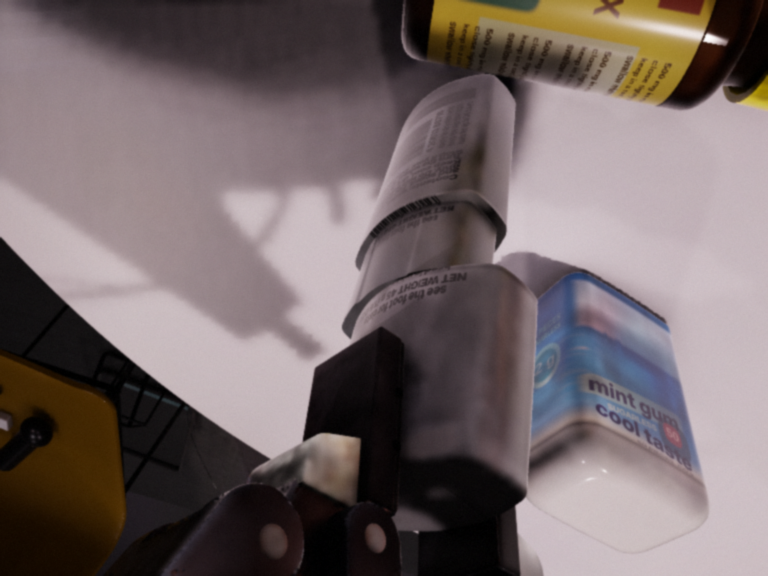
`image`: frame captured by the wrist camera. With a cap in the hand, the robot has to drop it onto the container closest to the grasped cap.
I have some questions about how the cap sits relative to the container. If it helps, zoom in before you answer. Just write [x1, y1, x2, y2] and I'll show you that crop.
[170, 60, 640, 530]
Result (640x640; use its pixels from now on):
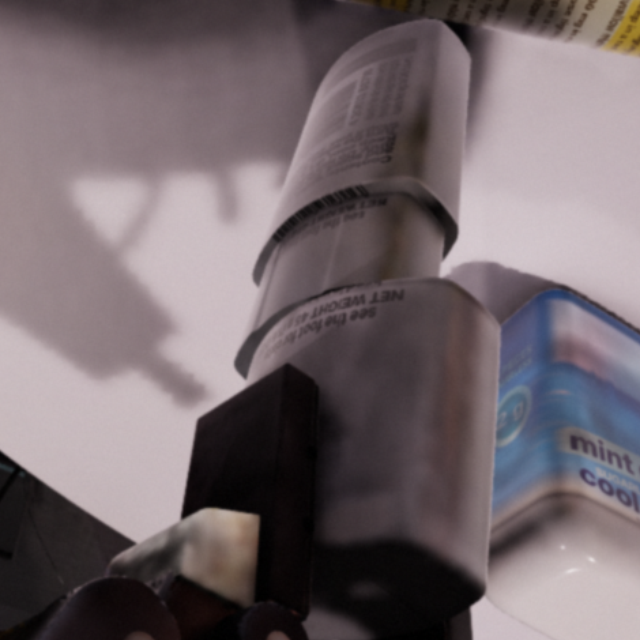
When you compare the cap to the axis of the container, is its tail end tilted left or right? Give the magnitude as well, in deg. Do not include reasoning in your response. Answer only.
Right, 1 deg
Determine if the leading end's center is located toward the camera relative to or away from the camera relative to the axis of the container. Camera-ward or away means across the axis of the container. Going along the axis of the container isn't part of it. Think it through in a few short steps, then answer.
Leading end at (369, 348), container at (329, 350)
Gap along the axis ≈ 5.4 mm
Pushed straight on, it lands at (372, 327)
Its miss has a component of 31.5 px toward the camera
Scale that way ≈ 3.83 px/mm
Offset = 31.5 / 3.83 = 8.2 mm
Answer: Toward
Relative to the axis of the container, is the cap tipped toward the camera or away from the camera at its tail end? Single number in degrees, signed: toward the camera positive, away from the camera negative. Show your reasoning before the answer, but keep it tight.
Leading end at (369, 348)
30 mm back along its center line: (344, 501)
If it were straight, that would be at (344, 489)
The difference has a component of 12.9 px away from the camera
At about 3.8 px/mm, that's 12.9 / 3.8 = 3.4 mm
Its tail end leans asin(3.4 / 30) = 7° that way, so its leading end points toward the camera
Answer: -7
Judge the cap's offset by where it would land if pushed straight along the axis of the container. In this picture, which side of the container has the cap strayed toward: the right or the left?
It has strayed toward the right.
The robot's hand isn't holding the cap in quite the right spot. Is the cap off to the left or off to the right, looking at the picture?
It's off to the right.
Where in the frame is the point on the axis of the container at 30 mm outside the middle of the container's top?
(300, 481)
